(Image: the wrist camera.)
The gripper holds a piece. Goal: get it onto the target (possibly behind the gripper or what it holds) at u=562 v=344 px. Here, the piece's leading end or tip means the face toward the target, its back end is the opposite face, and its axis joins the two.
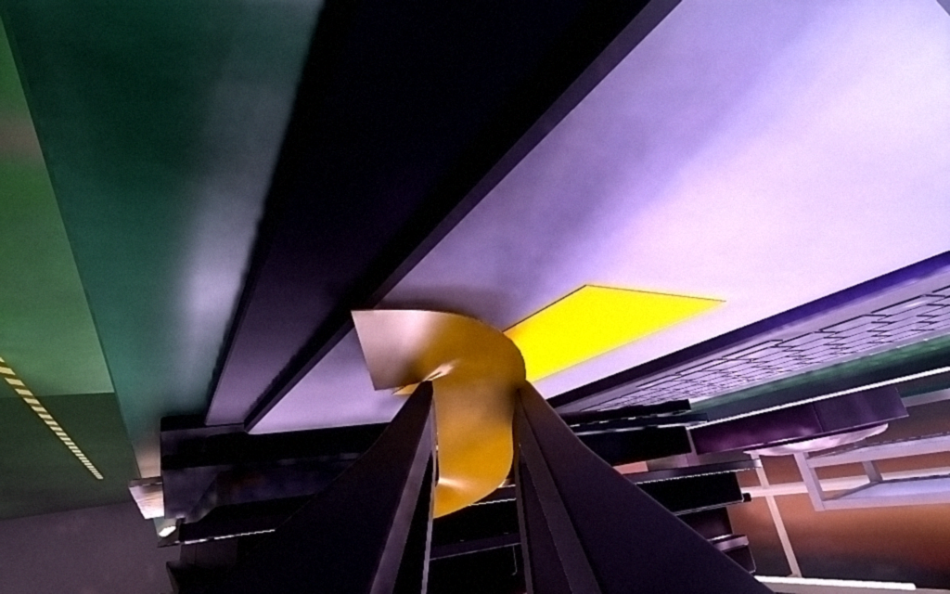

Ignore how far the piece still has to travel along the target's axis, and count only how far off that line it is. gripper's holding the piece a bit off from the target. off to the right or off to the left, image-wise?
to the left
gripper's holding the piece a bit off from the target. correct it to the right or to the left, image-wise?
to the right
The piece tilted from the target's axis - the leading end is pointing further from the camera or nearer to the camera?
Further
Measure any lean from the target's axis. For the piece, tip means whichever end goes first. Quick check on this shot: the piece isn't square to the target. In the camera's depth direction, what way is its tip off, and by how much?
Away from the camera, 19°
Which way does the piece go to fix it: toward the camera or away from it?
Away from the camera, 4.0 mm.
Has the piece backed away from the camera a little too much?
No
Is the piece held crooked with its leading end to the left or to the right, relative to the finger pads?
Left
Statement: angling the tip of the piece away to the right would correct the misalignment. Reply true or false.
true
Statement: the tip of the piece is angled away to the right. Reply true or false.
false
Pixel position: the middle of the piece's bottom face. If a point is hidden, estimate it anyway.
(458, 432)
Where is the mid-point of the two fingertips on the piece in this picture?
(474, 400)
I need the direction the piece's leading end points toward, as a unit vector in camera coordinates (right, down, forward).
[-0.17, -0.76, 0.63]
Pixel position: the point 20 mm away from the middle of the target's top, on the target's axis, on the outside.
(581, 421)
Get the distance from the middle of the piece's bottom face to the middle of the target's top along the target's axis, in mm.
17.4 mm
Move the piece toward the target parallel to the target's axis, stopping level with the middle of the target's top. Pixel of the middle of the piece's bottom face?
(447, 363)
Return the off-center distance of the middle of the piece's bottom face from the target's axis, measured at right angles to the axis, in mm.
30.4 mm
